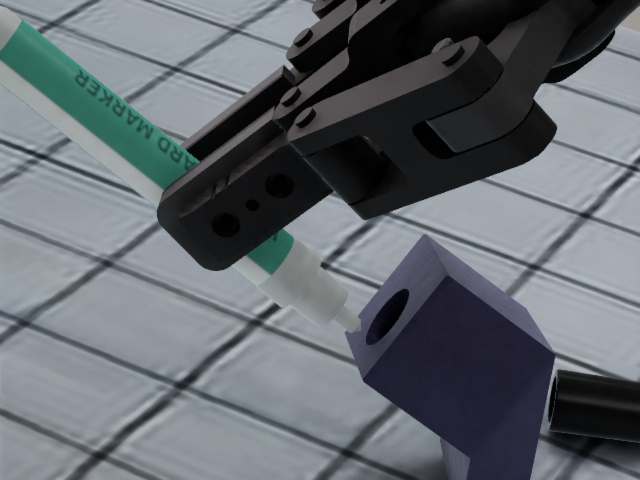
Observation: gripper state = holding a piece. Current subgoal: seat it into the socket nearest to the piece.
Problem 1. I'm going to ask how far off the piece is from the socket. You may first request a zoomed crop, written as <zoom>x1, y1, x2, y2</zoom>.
<zoom>230, 150, 490, 410</zoom>
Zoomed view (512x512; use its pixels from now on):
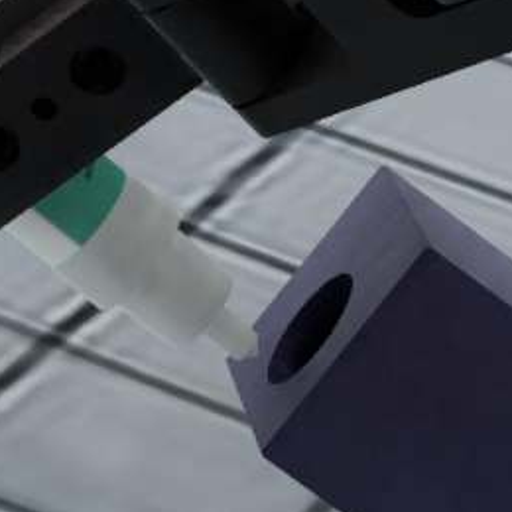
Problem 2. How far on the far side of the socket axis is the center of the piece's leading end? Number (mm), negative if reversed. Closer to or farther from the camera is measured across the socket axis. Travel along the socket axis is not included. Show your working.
Leading end at (258, 356), socket at (309, 328)
Gap along the axis ≈ 2.3 mm
Pushed straight in, it lands at (273, 366)
Its miss has a component of 7.2 px further from the camera
Scale that way ≈ 2.45 px/mm
Offset = 7.2 / 2.45 = 2.9 mm
Final answer: 2.9
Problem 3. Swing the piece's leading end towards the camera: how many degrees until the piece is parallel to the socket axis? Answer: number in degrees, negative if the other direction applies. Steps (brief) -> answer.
Leading end at (258, 356)
20 mm back along its center line: (133, 256)
If it were straight, that would be at (127, 261)
The difference has a component of 1.0 px nearer to the camera
At about 2.15 px/mm, that's 1.0 / 2.15 = 0.5 mm
Its rear end leans asin(0.5 / 20) = 1° that way, so its leading end points further from the camera
Final answer: 1
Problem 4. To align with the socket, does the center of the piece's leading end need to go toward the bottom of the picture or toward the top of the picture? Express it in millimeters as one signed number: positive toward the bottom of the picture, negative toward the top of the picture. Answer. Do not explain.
-6.2
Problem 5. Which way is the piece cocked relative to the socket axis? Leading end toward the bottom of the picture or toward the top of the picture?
down
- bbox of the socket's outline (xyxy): [267, 273, 352, 384]
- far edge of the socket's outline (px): (293, 317)
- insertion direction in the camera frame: [0.78, 0.57, 0.25]
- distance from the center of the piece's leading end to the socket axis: 6.9 mm
